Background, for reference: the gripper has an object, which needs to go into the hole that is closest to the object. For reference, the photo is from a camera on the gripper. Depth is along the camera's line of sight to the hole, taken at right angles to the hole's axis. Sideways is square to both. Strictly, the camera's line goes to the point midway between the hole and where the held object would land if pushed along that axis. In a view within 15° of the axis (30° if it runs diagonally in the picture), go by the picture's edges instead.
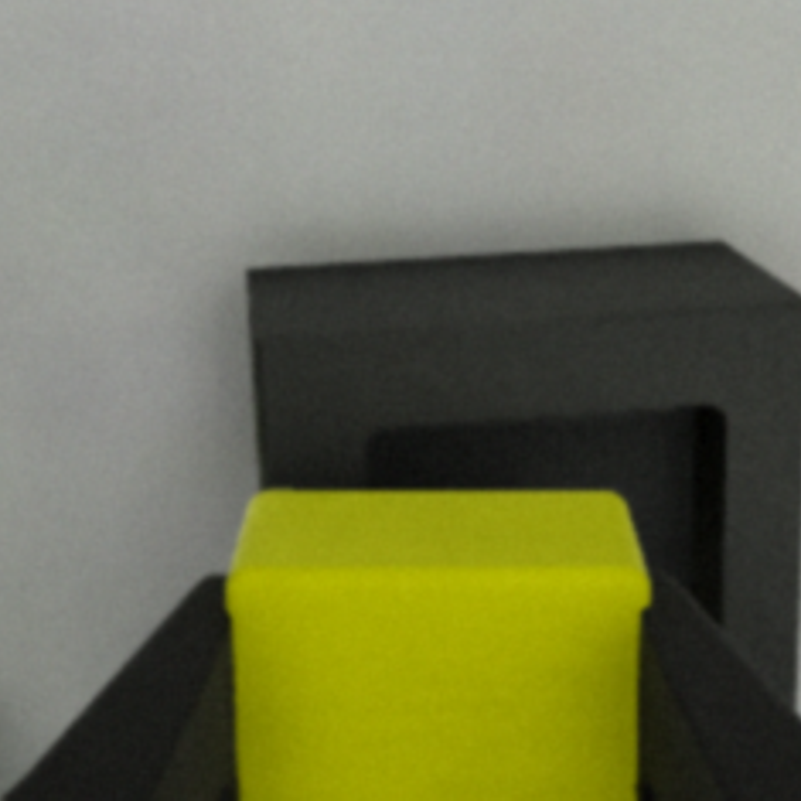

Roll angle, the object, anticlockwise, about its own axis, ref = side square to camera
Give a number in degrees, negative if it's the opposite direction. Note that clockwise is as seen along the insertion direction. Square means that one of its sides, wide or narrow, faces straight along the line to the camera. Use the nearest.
-1

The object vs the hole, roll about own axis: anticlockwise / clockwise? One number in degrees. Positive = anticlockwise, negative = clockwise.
-2

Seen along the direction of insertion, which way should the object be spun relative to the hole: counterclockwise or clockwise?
It should be spun counterclockwise.

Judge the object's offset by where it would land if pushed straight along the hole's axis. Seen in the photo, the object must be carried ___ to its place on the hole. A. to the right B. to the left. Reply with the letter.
A

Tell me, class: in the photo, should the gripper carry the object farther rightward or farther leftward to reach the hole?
It should carry it farther rightward.

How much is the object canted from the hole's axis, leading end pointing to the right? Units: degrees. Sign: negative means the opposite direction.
8

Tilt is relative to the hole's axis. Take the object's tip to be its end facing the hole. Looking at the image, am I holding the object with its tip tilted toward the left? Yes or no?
No

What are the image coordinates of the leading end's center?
[436, 658]

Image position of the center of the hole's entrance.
[550, 587]

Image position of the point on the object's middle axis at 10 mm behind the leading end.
[437, 726]

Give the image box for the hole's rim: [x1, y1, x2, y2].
[364, 403, 727, 766]

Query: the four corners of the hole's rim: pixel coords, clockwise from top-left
[364, 429], [727, 403], [720, 731], [378, 766]

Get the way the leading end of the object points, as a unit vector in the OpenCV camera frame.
[0.00, -0.27, 0.96]

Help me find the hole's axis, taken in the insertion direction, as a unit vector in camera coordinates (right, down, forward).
[-0.14, -0.26, 0.96]

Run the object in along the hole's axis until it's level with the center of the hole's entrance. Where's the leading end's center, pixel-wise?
[418, 598]

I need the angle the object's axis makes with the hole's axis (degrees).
8 degrees
